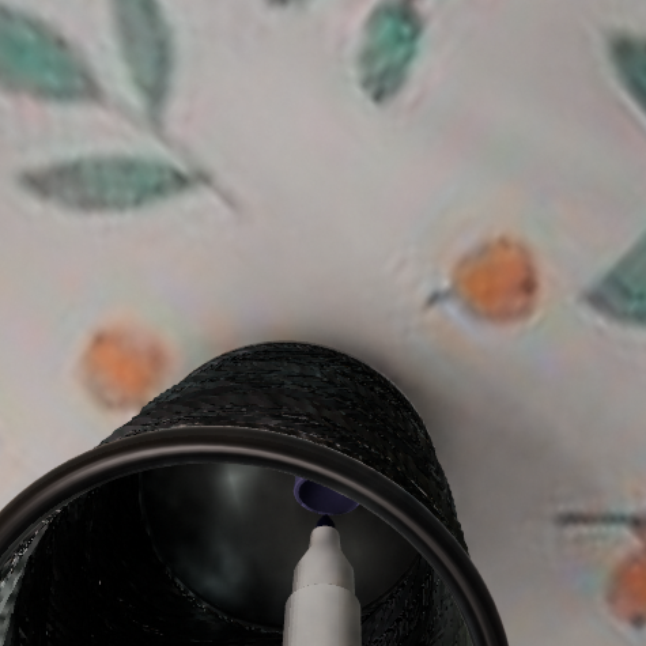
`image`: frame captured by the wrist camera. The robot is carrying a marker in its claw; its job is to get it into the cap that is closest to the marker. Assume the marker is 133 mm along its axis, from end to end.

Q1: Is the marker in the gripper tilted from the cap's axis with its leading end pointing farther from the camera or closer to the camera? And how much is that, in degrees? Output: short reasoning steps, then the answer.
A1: If it were straight, the marker would be seen about 54° from end-on
It's seen about 45° from end-on
Its tail end leans 54 - 45 = 9° closer to the camera, so its leading end points farther from the camera
=> farther, 9°

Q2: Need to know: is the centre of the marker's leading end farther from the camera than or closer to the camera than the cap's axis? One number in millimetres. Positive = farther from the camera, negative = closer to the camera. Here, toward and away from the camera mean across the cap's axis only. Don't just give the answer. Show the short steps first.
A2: Leading end at [325, 516], cap at [327, 495]
Gap along the axis ≈ 3.6 mm
Pushed straight in, it lands at [327, 504]
Its miss has a component of 8.9 px farther from the camera
Scale that way ≈ 2.62 px/mm
Offset = 8.9 / 2.62 = 3.4 mm
=> 3.4

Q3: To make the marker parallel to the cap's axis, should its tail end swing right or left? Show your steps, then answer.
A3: Leading end at [325, 516]
30 mm back along its center line: [322, 623]
If it were straight, that would be at [309, 636]
The difference has a component of 11.2 px right
At about 4.93 px/mm, that's 11.2 / 4.93 = 2.3 mm
Its tail end leans asin(2.3 / 30) = 4° that way, so its leading end points left
=> left
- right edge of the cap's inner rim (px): [356, 499]
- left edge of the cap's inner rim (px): [298, 491]
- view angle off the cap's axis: 53°
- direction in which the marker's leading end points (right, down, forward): [-0.01, -0.59, 0.81]
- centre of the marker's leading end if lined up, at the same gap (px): [325, 507]
